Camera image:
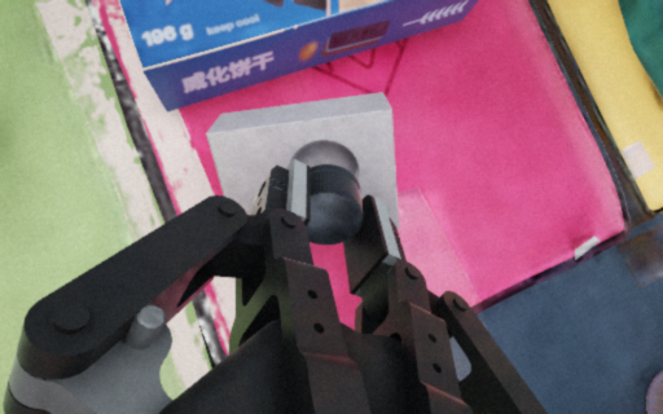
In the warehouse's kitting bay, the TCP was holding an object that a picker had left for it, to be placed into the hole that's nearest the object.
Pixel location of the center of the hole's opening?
(323, 173)

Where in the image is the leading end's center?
(326, 192)

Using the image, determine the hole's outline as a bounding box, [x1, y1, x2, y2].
[288, 140, 359, 204]

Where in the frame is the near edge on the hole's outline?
(323, 139)

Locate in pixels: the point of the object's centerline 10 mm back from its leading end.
(327, 207)

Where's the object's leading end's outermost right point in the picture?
(361, 192)

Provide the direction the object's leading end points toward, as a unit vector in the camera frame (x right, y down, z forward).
[-0.01, -0.63, 0.78]

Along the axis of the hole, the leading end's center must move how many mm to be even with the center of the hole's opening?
20.2 mm

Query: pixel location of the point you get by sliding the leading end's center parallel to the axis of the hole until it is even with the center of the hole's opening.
(326, 172)

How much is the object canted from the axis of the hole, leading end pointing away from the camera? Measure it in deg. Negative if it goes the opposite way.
-10.4

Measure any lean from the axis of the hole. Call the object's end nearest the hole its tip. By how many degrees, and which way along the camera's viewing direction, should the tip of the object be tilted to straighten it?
10.4° away from the camera

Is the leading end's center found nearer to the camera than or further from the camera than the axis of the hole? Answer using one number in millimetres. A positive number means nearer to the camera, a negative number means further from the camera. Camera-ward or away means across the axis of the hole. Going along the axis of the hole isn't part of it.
0.7

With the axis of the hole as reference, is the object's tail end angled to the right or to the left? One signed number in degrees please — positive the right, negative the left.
-0.1
